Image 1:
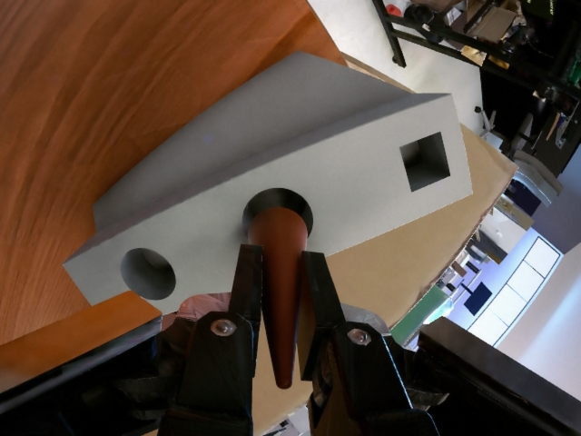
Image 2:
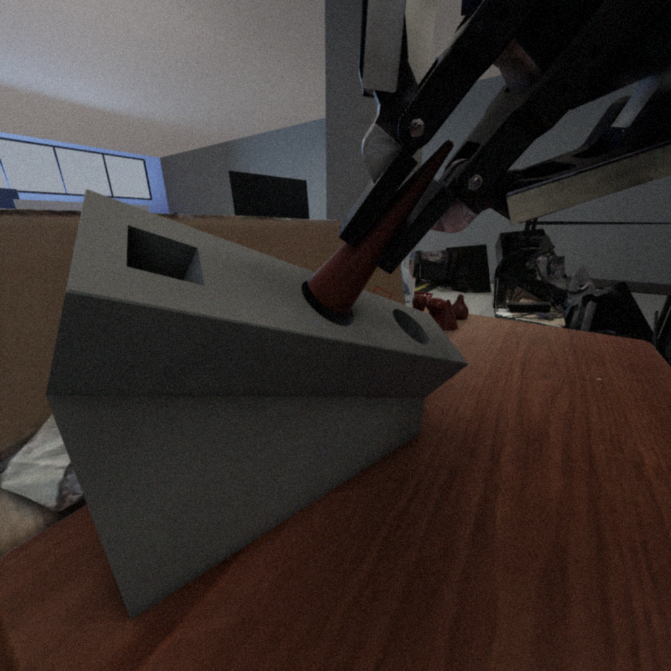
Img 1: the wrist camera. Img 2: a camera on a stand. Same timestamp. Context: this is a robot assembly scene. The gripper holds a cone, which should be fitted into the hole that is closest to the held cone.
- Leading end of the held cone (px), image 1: (277, 235)
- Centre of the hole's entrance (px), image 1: (277, 222)
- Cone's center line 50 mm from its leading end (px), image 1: (281, 310)
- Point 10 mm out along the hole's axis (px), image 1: (278, 232)
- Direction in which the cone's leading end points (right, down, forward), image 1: [-0.05, -0.35, 0.93]
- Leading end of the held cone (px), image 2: (329, 294)
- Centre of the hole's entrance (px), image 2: (328, 302)
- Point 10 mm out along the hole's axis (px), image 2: (341, 286)
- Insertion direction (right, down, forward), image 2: [-0.58, 0.66, 0.49]
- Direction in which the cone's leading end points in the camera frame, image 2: [-0.58, 0.65, 0.50]
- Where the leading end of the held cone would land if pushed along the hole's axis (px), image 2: (328, 296)
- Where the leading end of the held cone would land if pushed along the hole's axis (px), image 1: (277, 234)
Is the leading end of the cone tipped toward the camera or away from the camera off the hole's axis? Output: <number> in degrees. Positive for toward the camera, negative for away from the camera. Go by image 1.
-1
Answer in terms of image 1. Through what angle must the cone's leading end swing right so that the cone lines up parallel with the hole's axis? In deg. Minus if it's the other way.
0
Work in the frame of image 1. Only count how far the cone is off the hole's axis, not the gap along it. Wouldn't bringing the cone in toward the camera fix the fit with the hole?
Yes
